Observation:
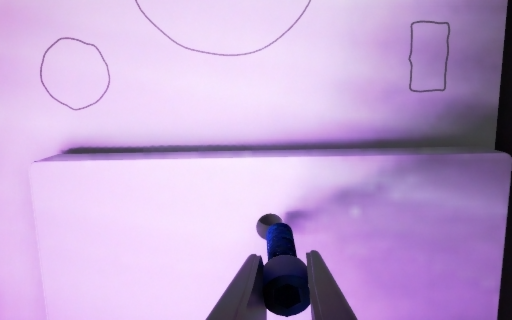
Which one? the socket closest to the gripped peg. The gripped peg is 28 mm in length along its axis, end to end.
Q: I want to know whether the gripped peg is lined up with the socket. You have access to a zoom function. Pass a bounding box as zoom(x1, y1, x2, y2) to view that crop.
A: zoom(210, 170, 340, 300)
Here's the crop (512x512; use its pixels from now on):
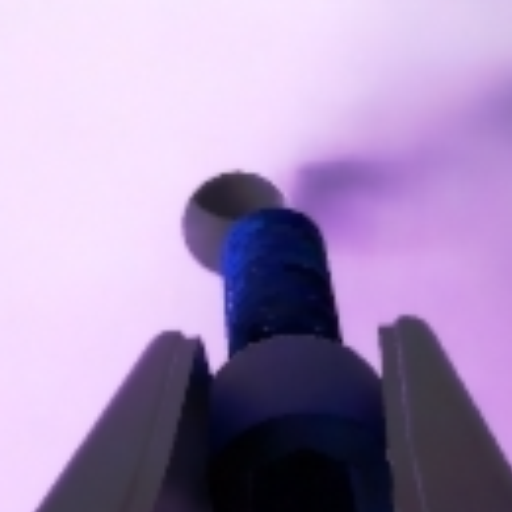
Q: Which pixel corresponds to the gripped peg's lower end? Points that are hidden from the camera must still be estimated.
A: (272, 248)
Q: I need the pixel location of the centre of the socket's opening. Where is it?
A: (238, 225)
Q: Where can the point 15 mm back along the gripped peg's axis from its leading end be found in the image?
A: (287, 367)
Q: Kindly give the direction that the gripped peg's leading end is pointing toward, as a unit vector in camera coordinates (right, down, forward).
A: [-0.01, -0.36, 0.93]
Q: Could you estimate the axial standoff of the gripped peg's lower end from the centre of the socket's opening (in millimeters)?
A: 7.1
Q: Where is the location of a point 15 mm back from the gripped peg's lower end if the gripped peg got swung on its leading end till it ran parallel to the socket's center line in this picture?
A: (283, 329)
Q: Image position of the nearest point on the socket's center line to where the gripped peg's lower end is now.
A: (241, 257)
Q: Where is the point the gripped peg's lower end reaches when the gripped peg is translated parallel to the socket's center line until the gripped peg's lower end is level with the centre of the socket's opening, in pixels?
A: (268, 217)
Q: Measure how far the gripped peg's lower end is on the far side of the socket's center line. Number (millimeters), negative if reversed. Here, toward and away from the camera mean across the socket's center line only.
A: -0.4
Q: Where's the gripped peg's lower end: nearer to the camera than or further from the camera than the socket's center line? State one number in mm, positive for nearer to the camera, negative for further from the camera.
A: 0.4
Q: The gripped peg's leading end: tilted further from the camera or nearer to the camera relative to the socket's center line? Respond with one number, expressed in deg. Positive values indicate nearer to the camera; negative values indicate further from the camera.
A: 11
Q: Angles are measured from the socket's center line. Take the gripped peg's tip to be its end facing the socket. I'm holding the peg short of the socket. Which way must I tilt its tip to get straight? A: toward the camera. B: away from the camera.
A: B
